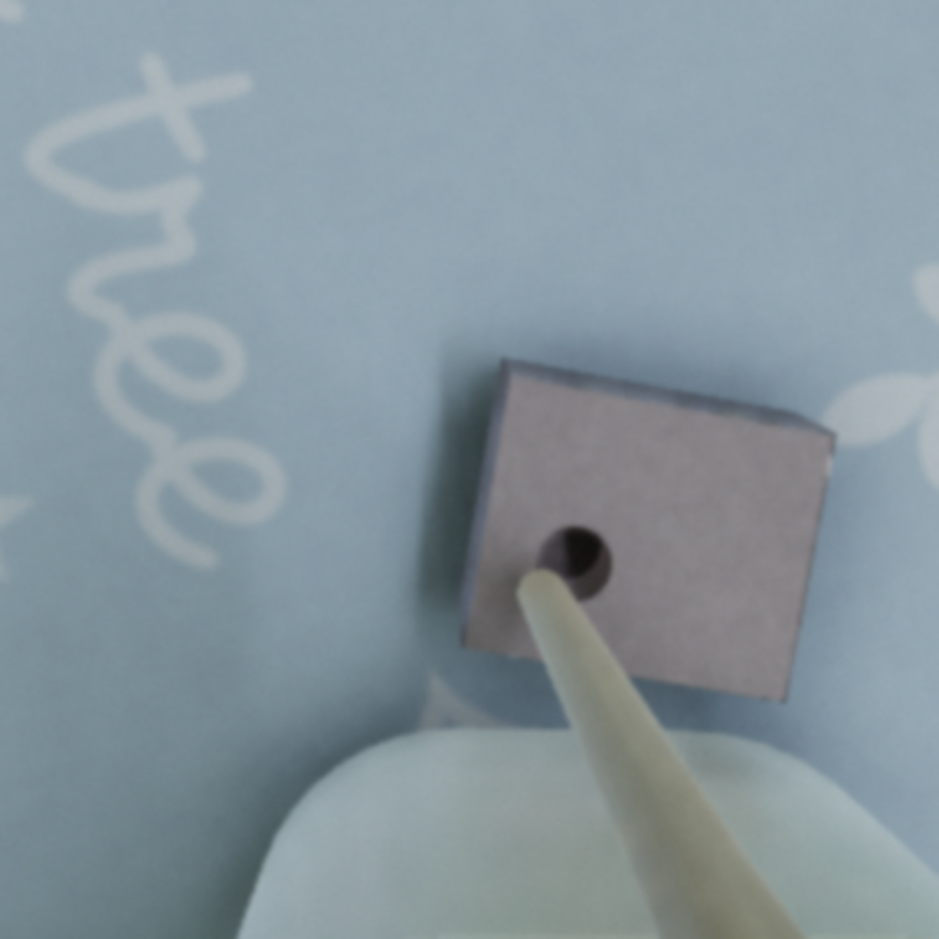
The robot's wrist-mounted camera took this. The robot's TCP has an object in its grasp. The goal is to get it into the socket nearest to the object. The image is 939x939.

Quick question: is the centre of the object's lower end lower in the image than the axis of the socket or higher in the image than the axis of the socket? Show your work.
Leading end at (541, 592), socket at (574, 564)
Gap along the axis ≈ 10.0 mm
Pushed straight in, it lands at (537, 579)
Its miss has a component of 14.3 px down in the image
Scale that way ≈ 10.94 px/mm
Offset = 14.3 / 10.94 = 1.3 mm
Final answer: Lower
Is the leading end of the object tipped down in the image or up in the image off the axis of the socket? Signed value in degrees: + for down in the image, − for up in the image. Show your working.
Leading end at (541, 592)
50 mm back along its center line: (587, 678)
If it were straight, that would be at (567, 677)
The difference has a component of 1.4 px down in the image
At about 13.8 px/mm, that's 1.4 / 13.8 = 0.1 mm
Its tail end leans asin(0.1 / 50) = 0° that way
Final answer: 0
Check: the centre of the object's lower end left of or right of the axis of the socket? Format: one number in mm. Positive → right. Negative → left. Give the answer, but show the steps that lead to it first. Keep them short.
Leading end at (541, 592), socket at (574, 564)
Gap along the axis ≈ 10.0 mm
Pushed straight in, it lands at (537, 579)
Its miss has a component of 36.8 px left
Scale that way ≈ 11.06 px/mm
Offset = 36.8 / 11.06 = 3.3 mm
Final answer: -3.3
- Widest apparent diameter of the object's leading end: 48 px
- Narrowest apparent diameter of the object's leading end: 47 px
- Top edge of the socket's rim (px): (573, 526)
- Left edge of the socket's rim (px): (535, 564)
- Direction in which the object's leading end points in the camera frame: [-0.18, -0.17, 0.97]
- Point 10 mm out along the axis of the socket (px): (579, 577)
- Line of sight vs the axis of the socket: 7 degrees
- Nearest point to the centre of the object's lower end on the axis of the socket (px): (579, 577)
